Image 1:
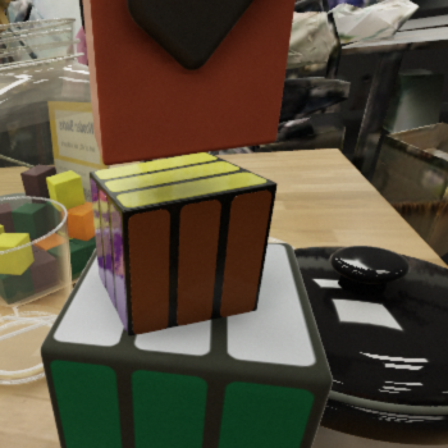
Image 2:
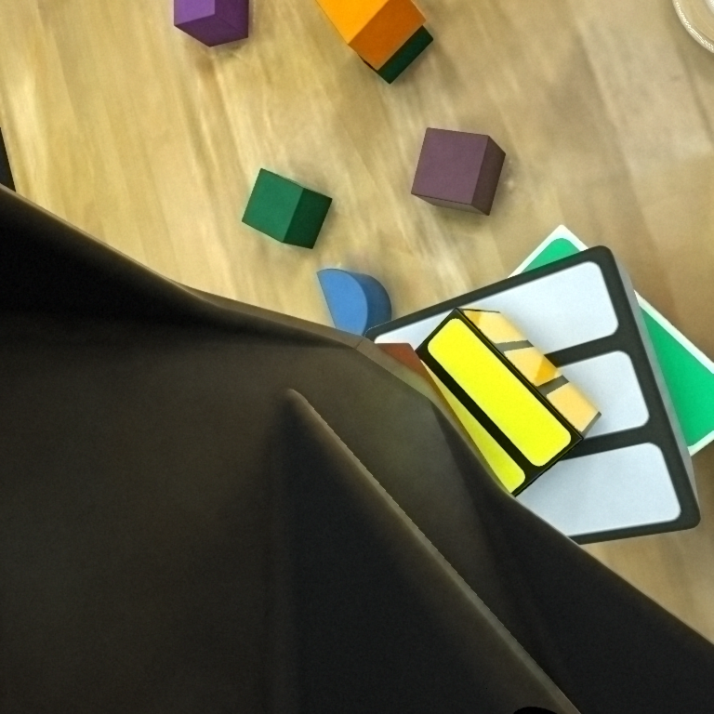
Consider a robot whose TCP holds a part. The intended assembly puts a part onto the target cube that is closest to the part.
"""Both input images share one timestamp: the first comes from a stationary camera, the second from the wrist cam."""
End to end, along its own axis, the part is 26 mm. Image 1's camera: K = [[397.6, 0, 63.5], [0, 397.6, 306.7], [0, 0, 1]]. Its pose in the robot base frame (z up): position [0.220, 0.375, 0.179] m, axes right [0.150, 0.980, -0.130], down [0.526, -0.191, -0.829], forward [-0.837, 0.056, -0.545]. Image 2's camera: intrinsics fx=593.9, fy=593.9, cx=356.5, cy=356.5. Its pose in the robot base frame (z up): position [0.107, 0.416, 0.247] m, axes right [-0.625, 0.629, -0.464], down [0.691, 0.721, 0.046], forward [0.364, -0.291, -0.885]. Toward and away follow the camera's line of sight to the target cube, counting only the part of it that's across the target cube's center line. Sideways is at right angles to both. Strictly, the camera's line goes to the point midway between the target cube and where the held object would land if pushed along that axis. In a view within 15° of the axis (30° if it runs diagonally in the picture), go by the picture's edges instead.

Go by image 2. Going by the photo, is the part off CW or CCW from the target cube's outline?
It's off 9.2° CW.
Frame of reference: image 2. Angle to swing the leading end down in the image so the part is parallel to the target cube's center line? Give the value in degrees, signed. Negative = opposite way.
-0.4
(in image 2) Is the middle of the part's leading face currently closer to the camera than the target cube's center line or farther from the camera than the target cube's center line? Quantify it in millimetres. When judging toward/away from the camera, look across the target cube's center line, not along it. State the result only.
8.2 mm farther
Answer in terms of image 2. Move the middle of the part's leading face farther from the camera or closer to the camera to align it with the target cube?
closer
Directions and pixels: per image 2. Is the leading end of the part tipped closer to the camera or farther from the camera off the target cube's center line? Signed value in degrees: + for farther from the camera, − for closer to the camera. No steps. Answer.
1.4
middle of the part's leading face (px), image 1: (170, 140)
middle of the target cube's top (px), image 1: (170, 175)
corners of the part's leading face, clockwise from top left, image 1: (94, 138), (221, 120), (277, 143), (103, 167)
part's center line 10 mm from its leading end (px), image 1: (171, 75)
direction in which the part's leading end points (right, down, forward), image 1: [0.13, 0.84, 0.52]
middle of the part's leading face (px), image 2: (391, 453)
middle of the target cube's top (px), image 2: (454, 428)
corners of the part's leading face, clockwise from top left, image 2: (295, 426), (409, 340), (504, 484), (373, 561)
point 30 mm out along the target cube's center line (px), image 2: (375, 467)
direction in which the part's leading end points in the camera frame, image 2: [0.45, -0.03, 0.89]
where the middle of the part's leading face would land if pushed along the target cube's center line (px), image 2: (411, 443)
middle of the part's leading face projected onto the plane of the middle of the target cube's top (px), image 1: (169, 188)
